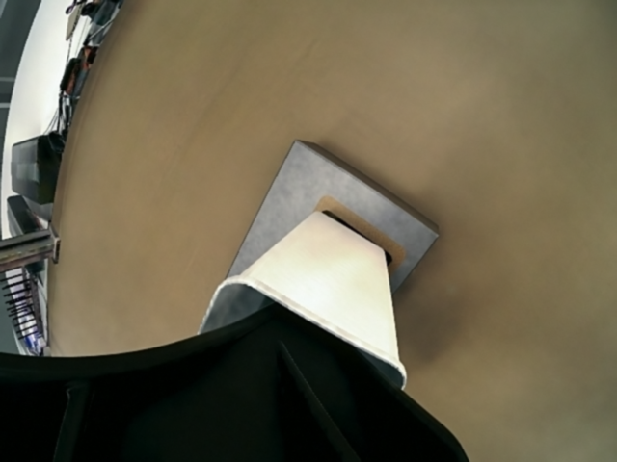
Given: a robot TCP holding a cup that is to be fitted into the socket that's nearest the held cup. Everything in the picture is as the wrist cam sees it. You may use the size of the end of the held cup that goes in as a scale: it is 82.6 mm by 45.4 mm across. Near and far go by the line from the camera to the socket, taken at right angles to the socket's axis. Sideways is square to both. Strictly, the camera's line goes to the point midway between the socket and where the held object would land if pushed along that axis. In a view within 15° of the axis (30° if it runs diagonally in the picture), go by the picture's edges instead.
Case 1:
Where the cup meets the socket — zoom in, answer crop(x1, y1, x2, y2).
crop(240, 172, 530, 462)
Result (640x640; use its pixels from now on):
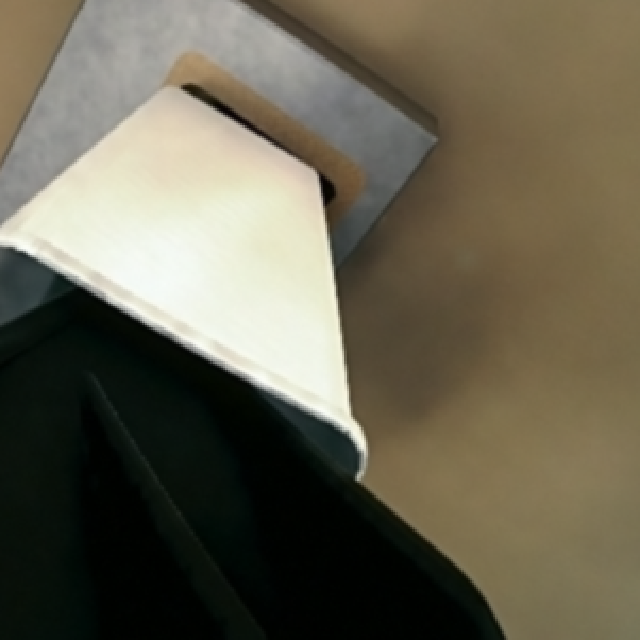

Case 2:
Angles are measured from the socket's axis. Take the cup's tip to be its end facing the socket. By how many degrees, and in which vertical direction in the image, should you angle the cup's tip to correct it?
11.6° down

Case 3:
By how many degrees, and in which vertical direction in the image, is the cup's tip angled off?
11.6° up

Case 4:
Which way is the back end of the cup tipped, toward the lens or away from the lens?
Toward the lens

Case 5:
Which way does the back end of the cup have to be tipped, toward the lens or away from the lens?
Away from the lens

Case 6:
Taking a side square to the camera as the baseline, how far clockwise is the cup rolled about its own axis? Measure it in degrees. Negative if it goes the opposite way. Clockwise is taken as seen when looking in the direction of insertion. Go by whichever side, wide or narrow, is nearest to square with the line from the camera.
8.3

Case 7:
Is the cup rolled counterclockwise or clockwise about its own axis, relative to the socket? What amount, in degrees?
Counterclockwise, 1.1°

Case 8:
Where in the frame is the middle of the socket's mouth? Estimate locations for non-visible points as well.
(177,256)

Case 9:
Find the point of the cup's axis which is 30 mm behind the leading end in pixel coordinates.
(137,314)

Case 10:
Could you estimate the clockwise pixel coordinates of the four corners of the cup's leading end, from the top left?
(167,78), (324,173), (163,389), (33,314)

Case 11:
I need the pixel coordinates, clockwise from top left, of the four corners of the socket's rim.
(185,76), (342,189), (170,402), (47,304)

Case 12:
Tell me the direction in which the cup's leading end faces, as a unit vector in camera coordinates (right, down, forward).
[0.22, -0.29, 0.93]

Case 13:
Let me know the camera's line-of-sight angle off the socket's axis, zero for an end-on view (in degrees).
30.7°

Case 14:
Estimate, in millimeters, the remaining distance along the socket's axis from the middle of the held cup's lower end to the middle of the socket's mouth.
7.6 mm

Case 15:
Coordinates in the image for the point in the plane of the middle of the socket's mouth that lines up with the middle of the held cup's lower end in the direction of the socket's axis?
(175,243)

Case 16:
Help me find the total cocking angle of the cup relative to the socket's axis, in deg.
12.0°
